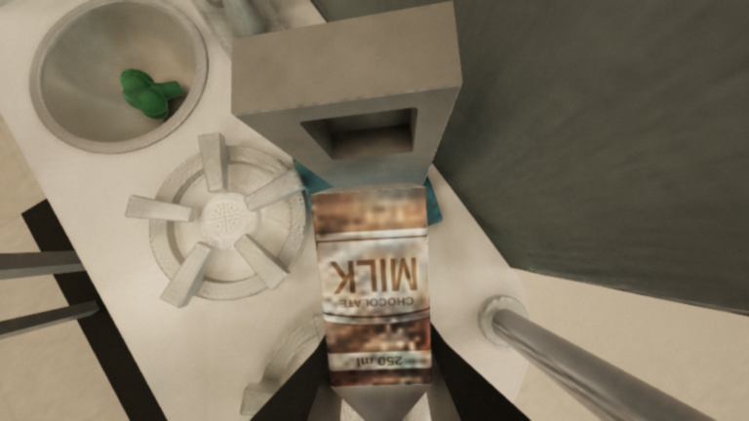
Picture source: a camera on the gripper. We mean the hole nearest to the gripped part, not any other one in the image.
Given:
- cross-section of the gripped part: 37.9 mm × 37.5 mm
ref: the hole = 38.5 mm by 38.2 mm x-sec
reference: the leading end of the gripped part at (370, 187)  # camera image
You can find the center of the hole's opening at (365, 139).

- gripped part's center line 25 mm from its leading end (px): (374, 247)
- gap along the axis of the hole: 18.7 mm
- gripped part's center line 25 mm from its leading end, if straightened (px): (374, 250)
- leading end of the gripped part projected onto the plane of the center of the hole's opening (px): (367, 142)
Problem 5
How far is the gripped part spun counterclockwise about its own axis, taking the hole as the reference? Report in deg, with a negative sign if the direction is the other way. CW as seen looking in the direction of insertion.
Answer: -4
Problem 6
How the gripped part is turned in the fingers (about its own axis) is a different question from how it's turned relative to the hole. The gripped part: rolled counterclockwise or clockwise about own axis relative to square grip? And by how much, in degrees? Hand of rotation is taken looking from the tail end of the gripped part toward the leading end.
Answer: 1 deg counterclockwise
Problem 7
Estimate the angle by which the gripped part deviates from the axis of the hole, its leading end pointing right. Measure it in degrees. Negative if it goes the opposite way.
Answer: 0
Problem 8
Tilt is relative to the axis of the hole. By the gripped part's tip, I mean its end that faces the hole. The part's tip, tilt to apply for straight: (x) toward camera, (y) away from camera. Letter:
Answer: y
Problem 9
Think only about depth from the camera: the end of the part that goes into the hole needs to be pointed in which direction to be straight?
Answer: Away from the camera
